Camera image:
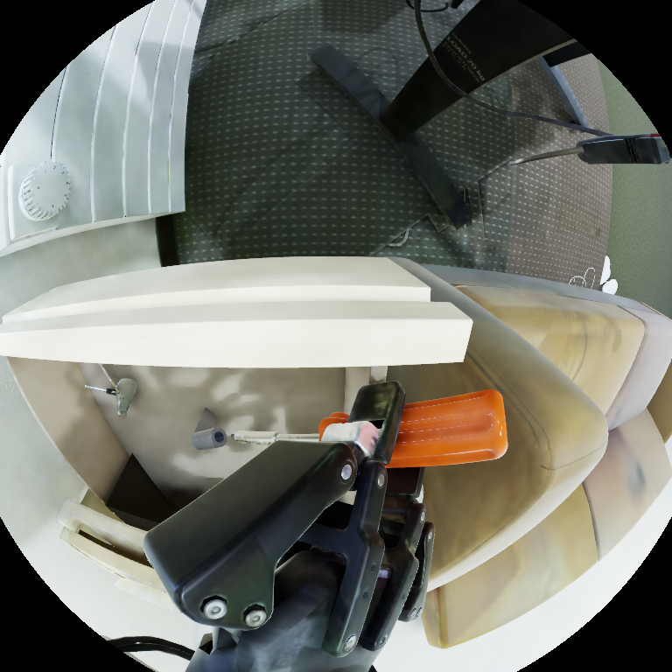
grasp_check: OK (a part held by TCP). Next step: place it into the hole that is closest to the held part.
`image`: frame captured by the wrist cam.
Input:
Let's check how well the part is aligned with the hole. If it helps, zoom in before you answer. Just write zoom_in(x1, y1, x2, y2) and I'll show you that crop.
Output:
zoom_in(170, 370, 270, 470)
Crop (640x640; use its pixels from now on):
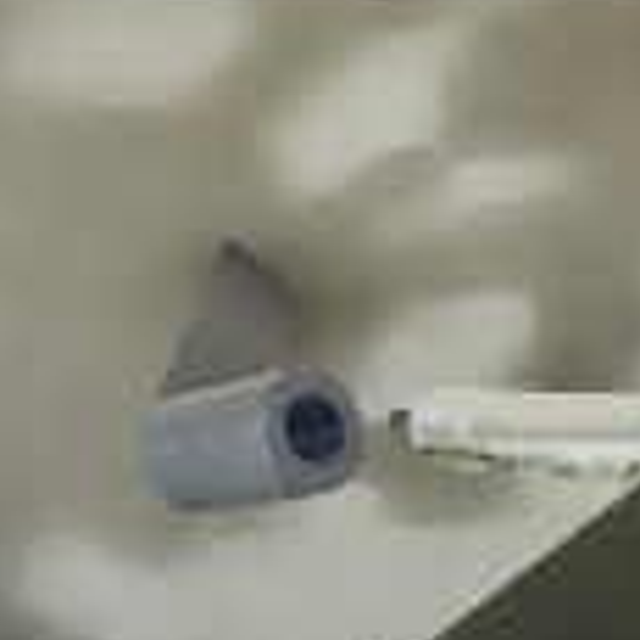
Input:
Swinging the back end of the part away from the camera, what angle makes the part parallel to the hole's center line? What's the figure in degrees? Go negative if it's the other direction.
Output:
+10
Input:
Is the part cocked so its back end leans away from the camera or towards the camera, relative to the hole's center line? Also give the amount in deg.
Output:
10° towards
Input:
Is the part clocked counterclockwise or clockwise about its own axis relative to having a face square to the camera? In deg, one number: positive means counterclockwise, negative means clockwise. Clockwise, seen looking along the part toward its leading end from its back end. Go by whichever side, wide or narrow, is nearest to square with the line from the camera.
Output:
+10
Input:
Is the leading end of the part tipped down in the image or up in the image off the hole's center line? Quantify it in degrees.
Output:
8° up
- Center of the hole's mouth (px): [315, 430]
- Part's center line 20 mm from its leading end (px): [474, 430]
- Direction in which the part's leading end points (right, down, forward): [-0.80, 0.24, 0.55]
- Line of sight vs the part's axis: 31°
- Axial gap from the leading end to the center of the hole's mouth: 17.4 mm
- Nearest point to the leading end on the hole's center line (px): [393, 414]
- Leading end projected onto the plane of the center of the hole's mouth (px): [310, 439]
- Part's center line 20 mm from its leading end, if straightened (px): [491, 401]
